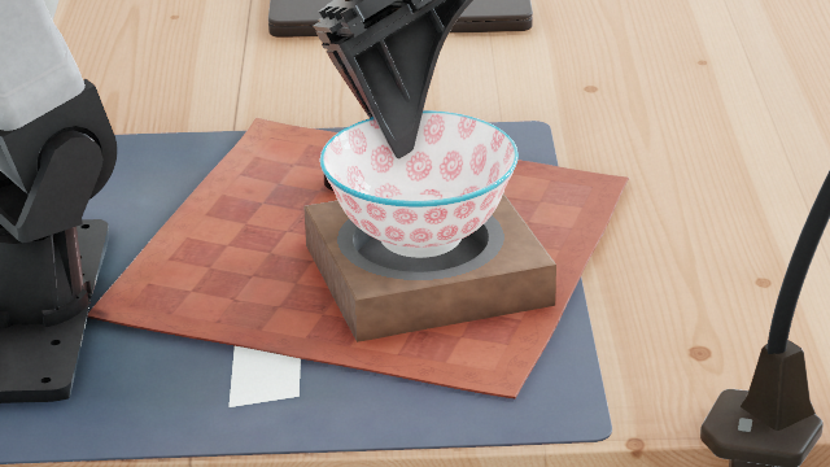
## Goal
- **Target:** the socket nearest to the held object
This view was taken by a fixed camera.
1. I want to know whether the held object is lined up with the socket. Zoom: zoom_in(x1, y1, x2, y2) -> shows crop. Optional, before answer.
zoom_in(300, 110, 520, 330)
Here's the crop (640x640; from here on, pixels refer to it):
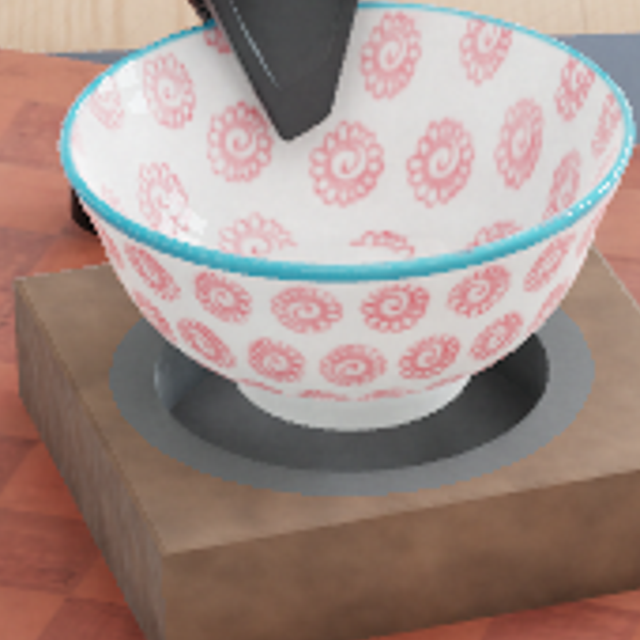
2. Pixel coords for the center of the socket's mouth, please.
(351, 370)
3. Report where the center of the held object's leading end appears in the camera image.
(353, 372)
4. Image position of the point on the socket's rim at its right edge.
(549, 366)
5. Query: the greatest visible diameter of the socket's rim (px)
394 px
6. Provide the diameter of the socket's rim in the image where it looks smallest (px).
197 px
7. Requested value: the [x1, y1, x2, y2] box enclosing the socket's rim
[154, 274, 548, 471]
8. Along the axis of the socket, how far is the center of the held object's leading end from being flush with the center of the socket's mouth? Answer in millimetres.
0.3 mm
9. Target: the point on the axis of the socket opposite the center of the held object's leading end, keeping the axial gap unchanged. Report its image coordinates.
(351, 368)
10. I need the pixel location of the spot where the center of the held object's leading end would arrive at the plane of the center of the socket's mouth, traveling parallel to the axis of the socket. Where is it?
(353, 373)
